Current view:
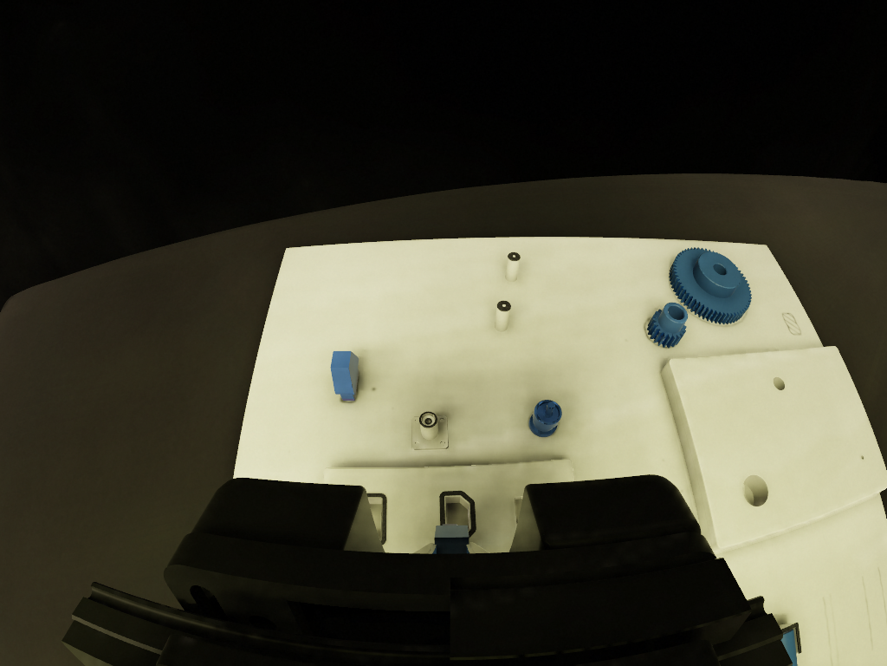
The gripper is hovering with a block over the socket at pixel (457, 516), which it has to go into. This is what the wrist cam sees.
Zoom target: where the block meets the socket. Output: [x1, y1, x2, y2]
[370, 460, 550, 640]
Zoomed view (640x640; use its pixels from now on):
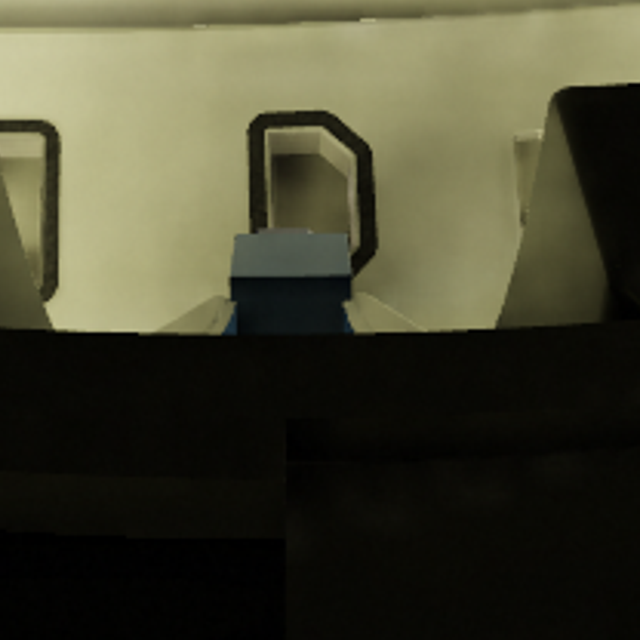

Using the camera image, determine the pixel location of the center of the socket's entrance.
[312, 202]

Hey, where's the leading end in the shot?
[292, 294]

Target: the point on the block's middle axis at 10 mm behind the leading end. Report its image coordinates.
[292, 321]

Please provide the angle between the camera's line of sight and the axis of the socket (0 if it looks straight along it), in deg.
12

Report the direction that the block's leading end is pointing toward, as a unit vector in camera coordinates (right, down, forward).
[0.02, 0.17, 0.99]

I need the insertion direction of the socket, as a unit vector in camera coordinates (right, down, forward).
[0.02, 0.59, 0.81]

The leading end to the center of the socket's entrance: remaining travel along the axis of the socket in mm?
Hard to tell when looking along the axis: probably 0 to 10 mm. A look from the side would settle it.

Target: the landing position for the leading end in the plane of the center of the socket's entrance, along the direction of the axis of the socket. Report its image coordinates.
[292, 303]

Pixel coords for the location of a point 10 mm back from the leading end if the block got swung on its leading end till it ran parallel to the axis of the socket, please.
[292, 281]

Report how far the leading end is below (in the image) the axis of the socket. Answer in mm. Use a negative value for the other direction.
12.9

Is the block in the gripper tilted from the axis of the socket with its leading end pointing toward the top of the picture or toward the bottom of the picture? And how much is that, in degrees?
26° up

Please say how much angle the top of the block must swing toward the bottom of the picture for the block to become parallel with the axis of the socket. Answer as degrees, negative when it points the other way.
-26
